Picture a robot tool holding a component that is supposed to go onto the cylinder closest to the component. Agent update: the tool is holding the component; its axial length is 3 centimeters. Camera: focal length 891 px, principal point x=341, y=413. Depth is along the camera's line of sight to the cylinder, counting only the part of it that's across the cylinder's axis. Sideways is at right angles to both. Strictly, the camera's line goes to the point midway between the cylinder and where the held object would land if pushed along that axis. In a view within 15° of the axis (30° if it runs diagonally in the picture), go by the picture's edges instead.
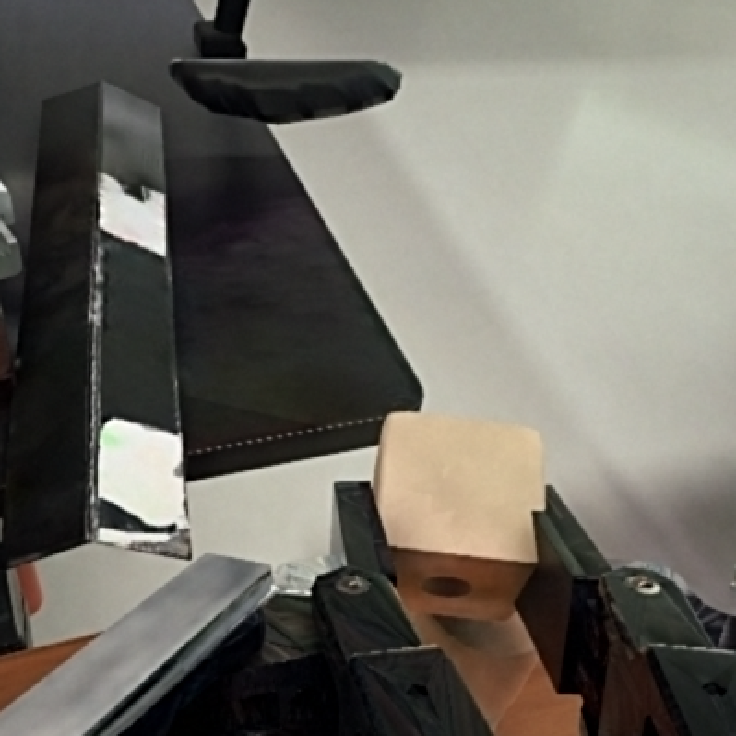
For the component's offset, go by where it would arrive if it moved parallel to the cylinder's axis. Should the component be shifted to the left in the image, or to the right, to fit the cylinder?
It should be shifted to the right.
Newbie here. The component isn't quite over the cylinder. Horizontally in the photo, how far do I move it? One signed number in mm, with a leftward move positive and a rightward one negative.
-13.3 mm
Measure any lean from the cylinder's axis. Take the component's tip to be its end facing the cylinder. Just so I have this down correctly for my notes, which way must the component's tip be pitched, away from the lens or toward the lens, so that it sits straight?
Toward
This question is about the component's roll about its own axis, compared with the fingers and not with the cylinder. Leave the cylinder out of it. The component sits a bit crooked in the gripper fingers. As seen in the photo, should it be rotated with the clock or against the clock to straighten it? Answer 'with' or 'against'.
against
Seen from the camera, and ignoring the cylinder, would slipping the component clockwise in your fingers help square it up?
No
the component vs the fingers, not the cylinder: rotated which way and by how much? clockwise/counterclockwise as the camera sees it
clockwise, 8°
